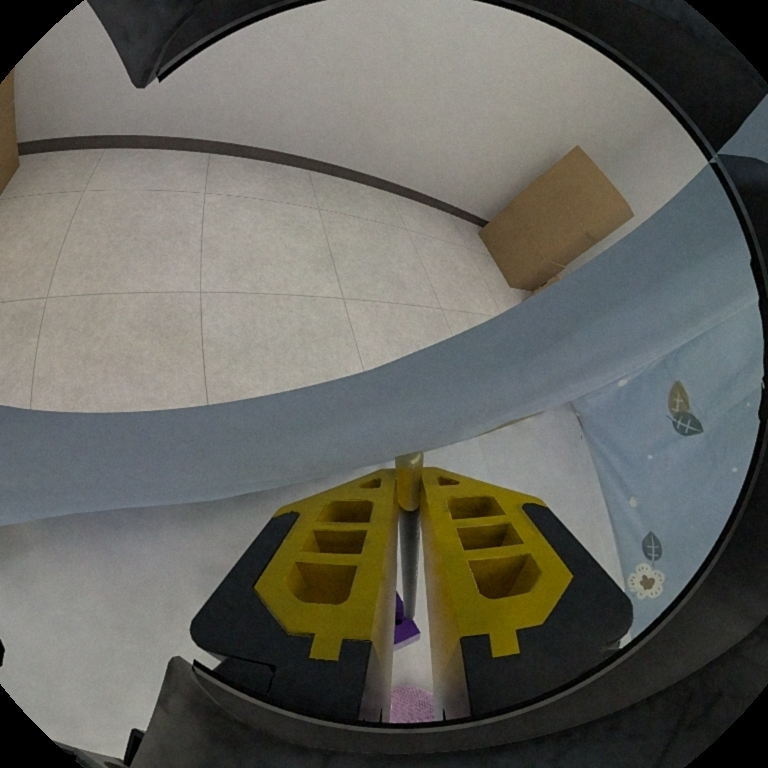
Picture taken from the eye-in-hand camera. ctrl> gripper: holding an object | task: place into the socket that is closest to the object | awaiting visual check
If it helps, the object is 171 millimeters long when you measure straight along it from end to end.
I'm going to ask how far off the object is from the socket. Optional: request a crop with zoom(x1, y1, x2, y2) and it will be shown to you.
zoom(340, 570, 440, 670)
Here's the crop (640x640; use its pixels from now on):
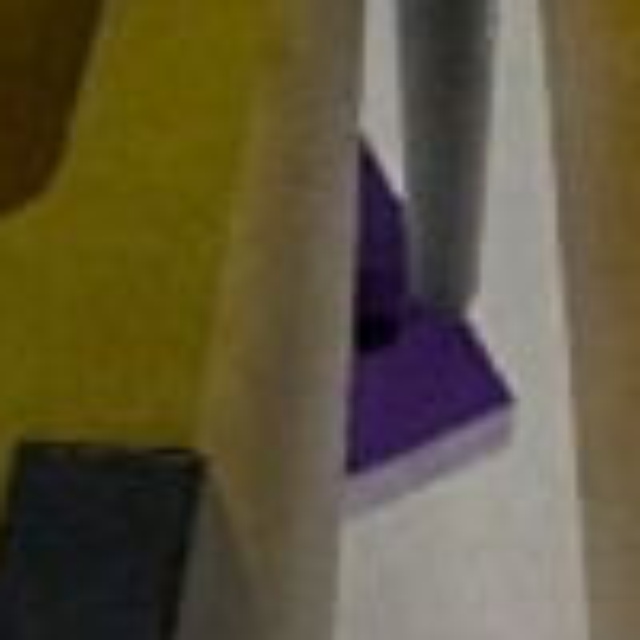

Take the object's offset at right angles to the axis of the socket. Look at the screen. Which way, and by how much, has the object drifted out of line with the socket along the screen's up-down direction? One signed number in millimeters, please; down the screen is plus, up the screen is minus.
-1.2 mm

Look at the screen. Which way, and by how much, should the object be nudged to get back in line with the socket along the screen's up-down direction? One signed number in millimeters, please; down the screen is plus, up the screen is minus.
+1.2 mm

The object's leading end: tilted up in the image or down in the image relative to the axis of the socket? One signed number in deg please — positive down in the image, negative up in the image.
1

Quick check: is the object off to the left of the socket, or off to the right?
It's off to the right.

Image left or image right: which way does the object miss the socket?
Image right

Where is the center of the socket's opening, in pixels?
[363, 309]

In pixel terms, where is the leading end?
[444, 288]

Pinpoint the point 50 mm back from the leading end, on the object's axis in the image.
[446, 162]

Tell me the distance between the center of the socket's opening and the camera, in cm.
24.3 cm

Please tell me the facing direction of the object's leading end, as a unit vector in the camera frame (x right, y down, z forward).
[0.06, 0.79, 0.61]

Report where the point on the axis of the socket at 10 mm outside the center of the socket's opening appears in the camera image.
[359, 291]

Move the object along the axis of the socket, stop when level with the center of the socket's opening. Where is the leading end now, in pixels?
[445, 295]

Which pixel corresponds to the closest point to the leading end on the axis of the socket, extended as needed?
[361, 302]

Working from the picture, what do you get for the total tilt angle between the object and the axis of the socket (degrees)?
2°
